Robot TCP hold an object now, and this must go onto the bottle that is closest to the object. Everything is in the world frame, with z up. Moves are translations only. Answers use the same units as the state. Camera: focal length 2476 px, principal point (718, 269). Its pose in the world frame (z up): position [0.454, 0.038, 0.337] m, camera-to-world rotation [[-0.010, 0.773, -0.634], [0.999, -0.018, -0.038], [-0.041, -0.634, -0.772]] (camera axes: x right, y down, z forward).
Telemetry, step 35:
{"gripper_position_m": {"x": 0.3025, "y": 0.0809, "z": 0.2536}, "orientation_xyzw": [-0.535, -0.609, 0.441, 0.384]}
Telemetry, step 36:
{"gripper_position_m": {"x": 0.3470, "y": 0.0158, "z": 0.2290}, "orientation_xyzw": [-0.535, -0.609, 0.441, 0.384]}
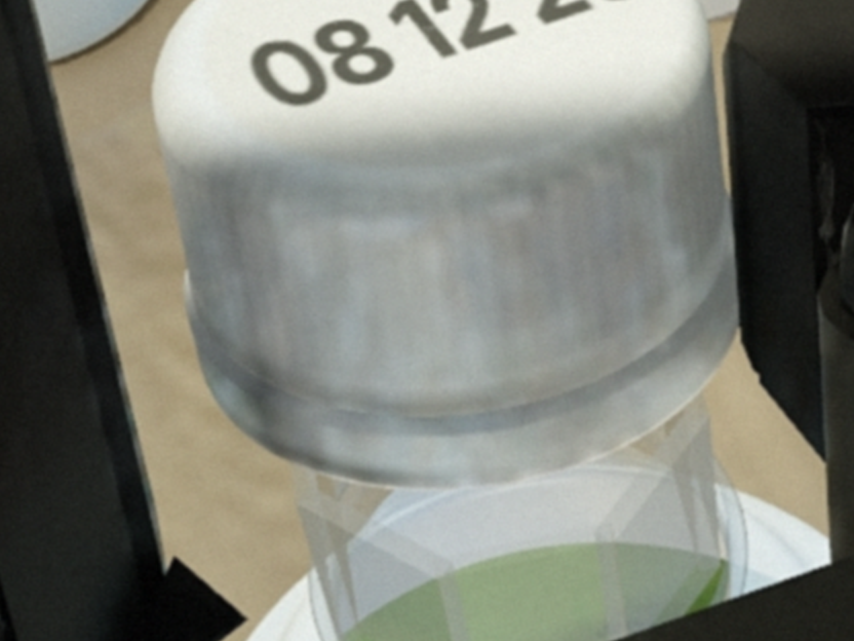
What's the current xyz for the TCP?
{"x": 0.3470, "y": 0.0158, "z": 0.2290}
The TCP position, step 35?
{"x": 0.3025, "y": 0.0809, "z": 0.2536}
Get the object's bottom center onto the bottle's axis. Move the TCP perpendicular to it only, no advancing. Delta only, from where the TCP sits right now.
{"x": 0.0016, "y": 0.0005, "z": 0.0000}
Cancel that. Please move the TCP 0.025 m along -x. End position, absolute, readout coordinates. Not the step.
{"x": 0.3220, "y": 0.0158, "z": 0.2290}
